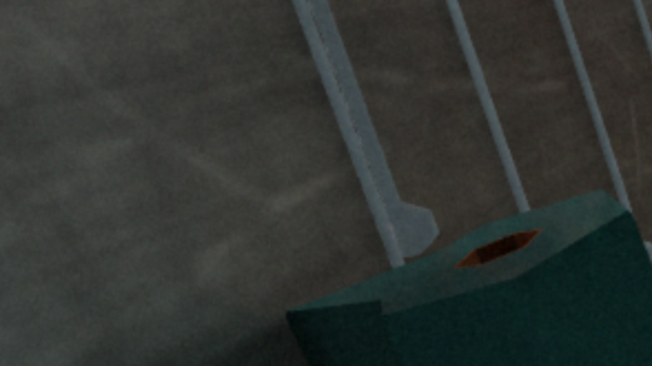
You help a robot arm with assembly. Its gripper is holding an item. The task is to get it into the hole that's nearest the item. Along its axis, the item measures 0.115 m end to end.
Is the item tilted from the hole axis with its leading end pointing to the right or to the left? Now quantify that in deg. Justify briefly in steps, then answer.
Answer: Leading end at [422, 251]
20 mm back along its center line: [354, 66]
If it were straight, that would be at [342, 70]
The difference has a component of 13.1 px to the right
At about 9.95 px/mm, that's 13.1 / 9.95 = 1.3 mm
Its rear end leans asin(1.3 / 20) = 4° that way, so its leading end points to the left
Final answer: Left, 4 deg
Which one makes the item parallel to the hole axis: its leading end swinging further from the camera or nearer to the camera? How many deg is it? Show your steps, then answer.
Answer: If it were straight, the item would be seen about 79° from end-on
It's seen about 77° from end-on
Its rear end leans 79 - 77 = 2° nearer to the camera, so its leading end points further from the camera
Final answer: Nearer, 2 deg
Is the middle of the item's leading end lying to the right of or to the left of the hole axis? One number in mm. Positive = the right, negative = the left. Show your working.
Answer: Leading end at [422, 251], hole at [498, 248]
Gap along the axis ≈ 3.6 mm
Pushed straight in, it lands at [435, 282]
Its miss has a component of 70.2 px to the left
Scale that way ≈ 9.28 px/mm
Offset = 70.2 / 9.28 = 7.6 mm
Final answer: -7.6
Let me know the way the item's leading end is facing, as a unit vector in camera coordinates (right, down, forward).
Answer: [0.31, 0.88, 0.36]
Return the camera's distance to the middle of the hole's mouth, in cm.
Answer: 14.5 cm
